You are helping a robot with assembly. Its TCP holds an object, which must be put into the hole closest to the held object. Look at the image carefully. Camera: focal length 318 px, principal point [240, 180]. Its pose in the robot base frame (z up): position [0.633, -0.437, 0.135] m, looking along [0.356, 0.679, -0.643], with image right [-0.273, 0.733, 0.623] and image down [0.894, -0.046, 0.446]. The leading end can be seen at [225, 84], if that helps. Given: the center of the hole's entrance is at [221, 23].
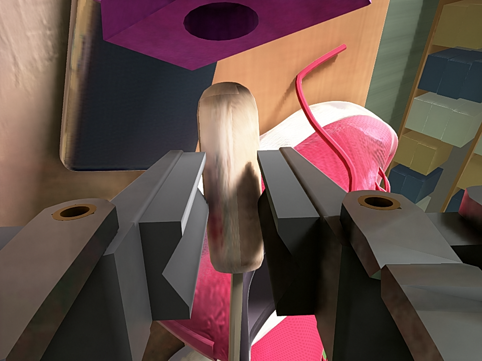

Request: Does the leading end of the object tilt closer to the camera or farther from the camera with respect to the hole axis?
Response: Closer

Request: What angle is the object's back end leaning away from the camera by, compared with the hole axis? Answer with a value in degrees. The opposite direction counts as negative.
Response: +2

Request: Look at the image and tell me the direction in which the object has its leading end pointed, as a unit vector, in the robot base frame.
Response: [-0.88, -0.02, -0.47]

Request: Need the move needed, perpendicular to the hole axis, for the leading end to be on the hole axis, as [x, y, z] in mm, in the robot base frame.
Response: [0.2, 0.4, -0.3]

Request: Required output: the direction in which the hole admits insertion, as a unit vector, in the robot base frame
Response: [-0.87, 0.00, -0.49]
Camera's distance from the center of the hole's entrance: 13.1 cm
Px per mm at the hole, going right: 2.7
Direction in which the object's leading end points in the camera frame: [-0.06, -1.00, -0.03]
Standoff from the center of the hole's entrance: 2.27 cm
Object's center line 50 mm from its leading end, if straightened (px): [235, 220]
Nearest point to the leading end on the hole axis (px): [225, 84]
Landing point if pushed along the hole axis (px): [221, 22]
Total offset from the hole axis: 0.05 cm
